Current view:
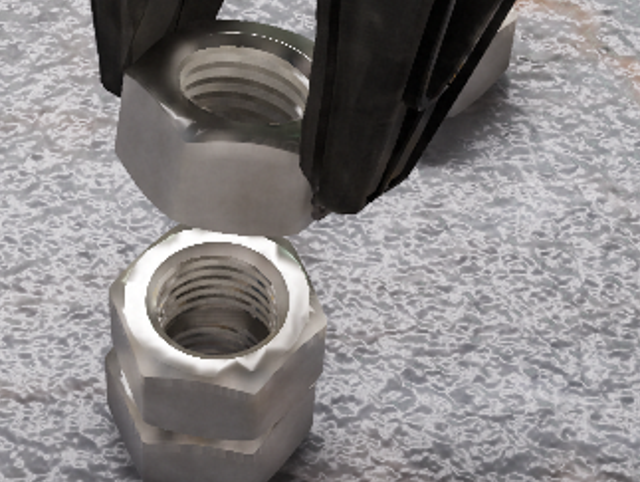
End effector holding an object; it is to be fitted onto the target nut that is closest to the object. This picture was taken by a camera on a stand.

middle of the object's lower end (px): (231, 173)
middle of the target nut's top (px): (218, 300)
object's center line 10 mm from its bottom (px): (245, 99)
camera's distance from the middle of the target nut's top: 25.3 cm
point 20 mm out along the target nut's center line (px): (218, 196)
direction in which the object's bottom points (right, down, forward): [-0.18, 0.73, 0.66]
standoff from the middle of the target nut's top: 20.7 mm
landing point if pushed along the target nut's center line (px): (230, 281)
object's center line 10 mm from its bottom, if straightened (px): (232, 114)
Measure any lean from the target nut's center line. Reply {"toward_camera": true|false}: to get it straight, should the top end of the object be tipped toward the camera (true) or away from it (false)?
{"toward_camera": true}
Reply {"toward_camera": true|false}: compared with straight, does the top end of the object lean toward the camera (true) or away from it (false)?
{"toward_camera": false}
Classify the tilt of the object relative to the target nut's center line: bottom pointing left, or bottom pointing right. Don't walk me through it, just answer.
left
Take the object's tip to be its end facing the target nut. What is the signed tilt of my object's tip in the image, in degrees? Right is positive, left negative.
-8°
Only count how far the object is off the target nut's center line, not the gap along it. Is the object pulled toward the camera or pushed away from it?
pushed
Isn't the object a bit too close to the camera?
No
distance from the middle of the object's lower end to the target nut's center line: 3.1 mm
